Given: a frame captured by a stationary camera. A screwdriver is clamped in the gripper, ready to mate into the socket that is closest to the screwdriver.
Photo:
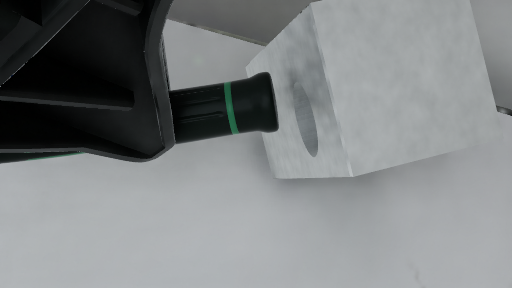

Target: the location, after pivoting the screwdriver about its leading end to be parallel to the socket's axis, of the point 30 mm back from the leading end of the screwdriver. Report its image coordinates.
x=179, y=123

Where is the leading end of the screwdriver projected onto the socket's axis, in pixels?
x=287, y=124

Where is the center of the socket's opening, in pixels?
x=305, y=119

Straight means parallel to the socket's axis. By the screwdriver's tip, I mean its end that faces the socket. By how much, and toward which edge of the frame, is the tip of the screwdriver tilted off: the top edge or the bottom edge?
4° toward the bottom edge

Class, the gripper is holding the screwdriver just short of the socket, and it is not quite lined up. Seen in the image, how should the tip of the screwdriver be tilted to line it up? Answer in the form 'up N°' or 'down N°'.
up 4°

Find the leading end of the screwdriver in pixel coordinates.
x=275, y=101

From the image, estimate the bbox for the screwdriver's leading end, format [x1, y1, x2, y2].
[271, 71, 280, 130]

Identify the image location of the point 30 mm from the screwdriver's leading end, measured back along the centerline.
x=178, y=116

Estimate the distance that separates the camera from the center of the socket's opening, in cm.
23.9 cm

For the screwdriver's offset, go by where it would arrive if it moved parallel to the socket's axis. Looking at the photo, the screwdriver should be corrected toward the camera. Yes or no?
Yes

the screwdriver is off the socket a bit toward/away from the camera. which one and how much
away, 8.2 mm

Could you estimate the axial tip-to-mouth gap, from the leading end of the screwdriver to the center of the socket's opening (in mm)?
5.6 mm

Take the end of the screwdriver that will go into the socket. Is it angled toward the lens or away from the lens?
Toward the lens

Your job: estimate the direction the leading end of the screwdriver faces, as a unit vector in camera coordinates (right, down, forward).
[0.99, -0.15, -0.07]

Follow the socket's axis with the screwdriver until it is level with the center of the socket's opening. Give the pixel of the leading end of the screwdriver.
x=293, y=96

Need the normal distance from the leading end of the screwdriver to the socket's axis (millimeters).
11.1 mm

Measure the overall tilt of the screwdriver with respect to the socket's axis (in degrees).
14°
